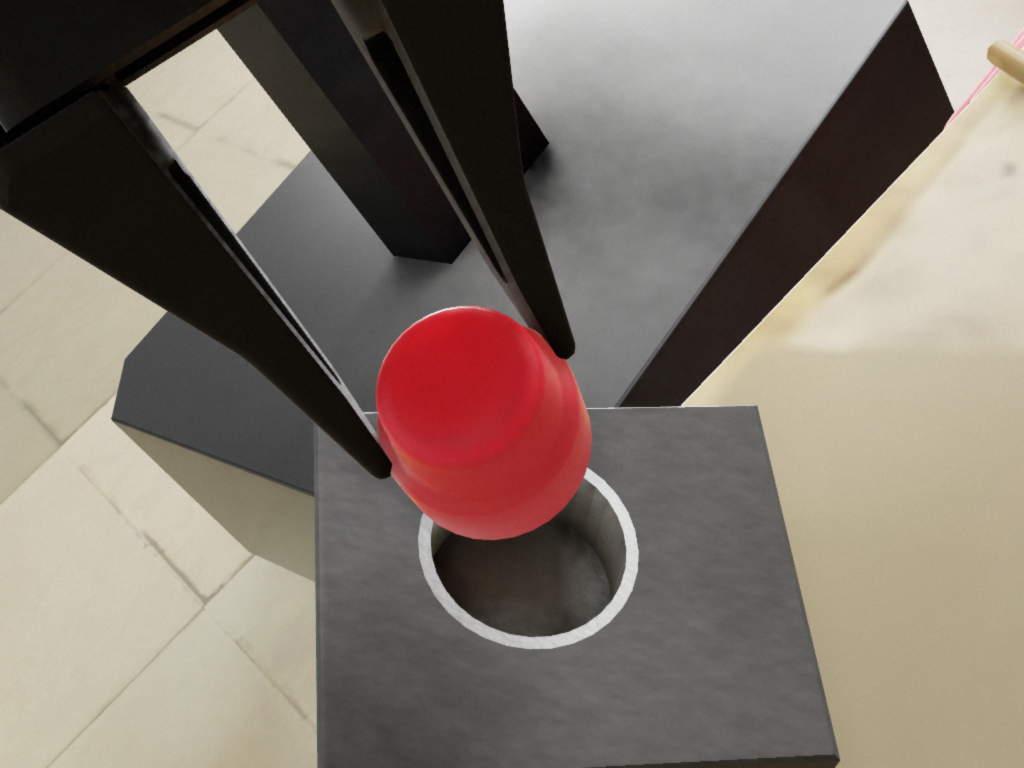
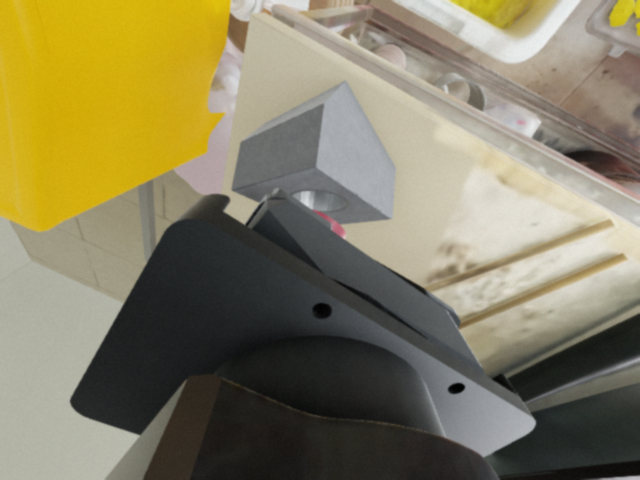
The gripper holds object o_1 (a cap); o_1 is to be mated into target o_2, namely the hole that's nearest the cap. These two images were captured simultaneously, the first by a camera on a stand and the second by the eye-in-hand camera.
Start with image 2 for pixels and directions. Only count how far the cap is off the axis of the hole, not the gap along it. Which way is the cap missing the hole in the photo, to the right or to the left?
It's missing it to the right.

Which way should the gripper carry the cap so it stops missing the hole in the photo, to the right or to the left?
It should carry it to the left.

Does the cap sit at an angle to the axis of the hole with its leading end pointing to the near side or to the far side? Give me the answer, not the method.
Far side

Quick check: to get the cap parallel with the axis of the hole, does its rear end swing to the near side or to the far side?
Far side

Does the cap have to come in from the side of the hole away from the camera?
No

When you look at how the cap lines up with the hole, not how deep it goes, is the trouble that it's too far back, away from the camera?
No

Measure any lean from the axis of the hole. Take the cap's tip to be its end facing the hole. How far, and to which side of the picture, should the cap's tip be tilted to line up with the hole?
21° to the left

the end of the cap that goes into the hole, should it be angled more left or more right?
left
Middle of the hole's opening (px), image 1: (529, 544)
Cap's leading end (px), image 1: (495, 443)
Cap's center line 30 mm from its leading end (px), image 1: (458, 380)
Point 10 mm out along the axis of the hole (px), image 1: (535, 515)
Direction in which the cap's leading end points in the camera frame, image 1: [0.18, 0.36, 0.92]
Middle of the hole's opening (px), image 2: (318, 202)
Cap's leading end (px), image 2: (320, 223)
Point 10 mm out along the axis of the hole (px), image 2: (316, 216)
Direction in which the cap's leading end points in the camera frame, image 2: [0.46, -0.84, 0.28]
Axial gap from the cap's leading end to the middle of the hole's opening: 18 mm
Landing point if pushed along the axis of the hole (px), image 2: (323, 195)
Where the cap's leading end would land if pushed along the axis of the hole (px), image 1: (486, 497)

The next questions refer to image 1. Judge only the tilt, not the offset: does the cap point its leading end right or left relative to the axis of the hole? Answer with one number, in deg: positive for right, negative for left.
13

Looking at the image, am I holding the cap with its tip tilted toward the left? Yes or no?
No

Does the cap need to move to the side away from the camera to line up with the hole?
No

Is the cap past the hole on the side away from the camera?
Yes
